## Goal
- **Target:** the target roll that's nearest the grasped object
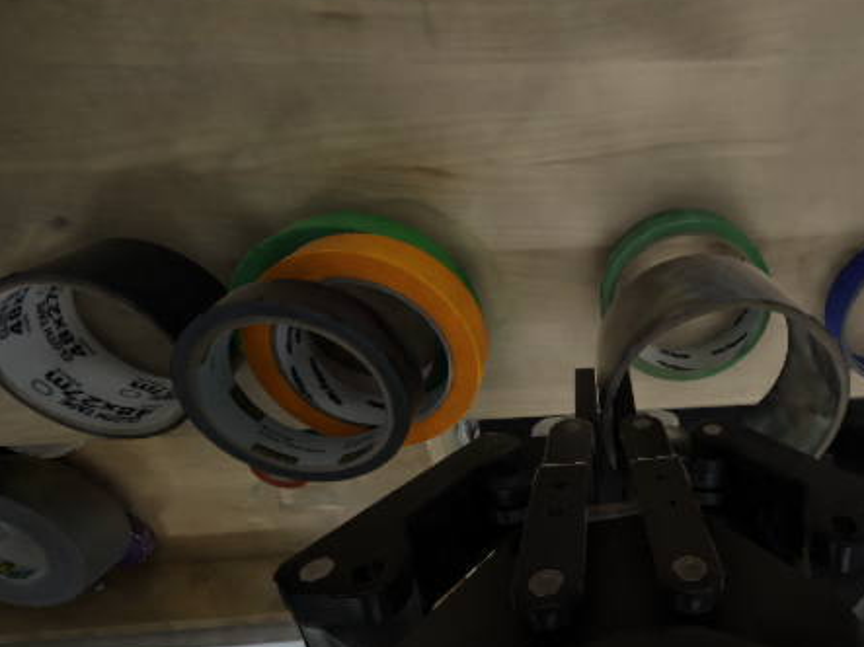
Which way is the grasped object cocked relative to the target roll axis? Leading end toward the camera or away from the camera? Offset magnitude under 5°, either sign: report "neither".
neither
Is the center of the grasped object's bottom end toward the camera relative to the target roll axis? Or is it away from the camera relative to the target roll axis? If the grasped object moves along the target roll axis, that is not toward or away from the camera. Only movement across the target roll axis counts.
toward
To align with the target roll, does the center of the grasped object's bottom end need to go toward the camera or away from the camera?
away
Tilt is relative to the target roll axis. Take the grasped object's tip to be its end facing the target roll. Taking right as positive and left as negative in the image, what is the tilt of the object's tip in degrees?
-4°
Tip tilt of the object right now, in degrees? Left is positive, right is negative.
+4°
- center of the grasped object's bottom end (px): [694, 352]
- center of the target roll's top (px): [687, 308]
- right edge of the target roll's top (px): [771, 279]
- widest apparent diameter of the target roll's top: 176 px
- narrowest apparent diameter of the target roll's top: 158 px
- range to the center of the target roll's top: 28.9 cm
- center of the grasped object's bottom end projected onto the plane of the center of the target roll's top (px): [673, 284]
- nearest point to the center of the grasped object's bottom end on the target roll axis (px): [712, 381]
